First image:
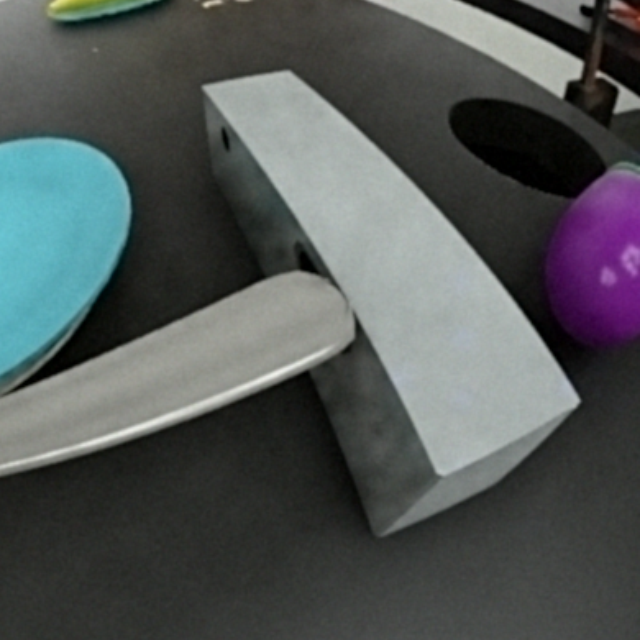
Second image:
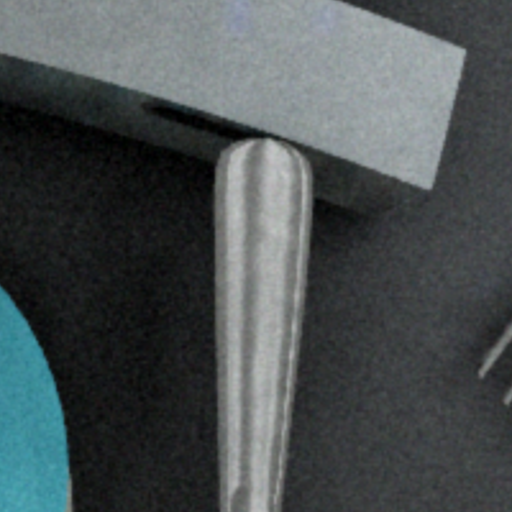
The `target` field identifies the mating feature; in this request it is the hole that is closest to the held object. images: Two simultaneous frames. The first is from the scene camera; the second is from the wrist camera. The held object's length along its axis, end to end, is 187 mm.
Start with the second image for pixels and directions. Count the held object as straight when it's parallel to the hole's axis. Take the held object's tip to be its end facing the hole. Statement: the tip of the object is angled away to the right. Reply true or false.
false
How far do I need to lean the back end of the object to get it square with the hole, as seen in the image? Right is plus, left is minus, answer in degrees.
-14°
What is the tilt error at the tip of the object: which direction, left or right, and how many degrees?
Left, 14°
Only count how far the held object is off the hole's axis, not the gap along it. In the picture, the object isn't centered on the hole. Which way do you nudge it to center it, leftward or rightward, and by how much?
Leftward, 9.3 mm
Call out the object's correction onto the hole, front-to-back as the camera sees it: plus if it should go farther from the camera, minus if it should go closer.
+8.8 mm
